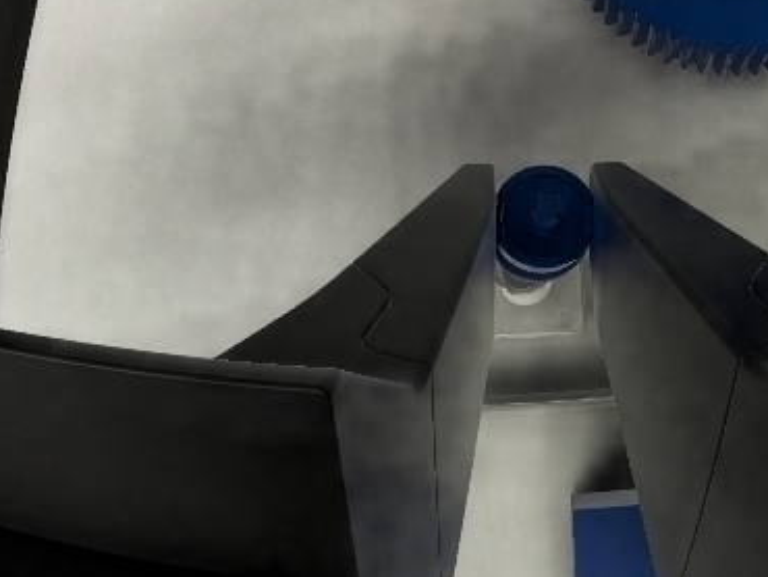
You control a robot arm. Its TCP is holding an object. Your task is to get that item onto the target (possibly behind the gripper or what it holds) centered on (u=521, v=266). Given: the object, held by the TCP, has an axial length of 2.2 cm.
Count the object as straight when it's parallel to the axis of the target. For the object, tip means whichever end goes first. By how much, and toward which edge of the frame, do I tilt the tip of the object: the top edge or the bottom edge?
2° toward the bottom edge
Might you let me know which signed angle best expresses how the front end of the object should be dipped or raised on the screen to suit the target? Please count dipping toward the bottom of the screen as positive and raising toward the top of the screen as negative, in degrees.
+2°
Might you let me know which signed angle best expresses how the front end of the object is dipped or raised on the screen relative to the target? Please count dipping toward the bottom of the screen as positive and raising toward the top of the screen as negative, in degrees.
-2°
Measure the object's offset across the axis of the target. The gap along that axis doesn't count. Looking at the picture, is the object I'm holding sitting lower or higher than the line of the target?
higher
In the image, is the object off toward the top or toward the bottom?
Top
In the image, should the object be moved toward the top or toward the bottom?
Bottom
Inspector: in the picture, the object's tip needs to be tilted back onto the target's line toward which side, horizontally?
Right
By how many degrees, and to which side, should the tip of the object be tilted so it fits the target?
5° to the right
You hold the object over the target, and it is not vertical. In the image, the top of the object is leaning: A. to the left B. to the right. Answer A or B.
B
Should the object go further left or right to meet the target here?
left
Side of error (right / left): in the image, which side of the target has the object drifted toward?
Right
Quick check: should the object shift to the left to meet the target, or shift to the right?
It should shift to the left.
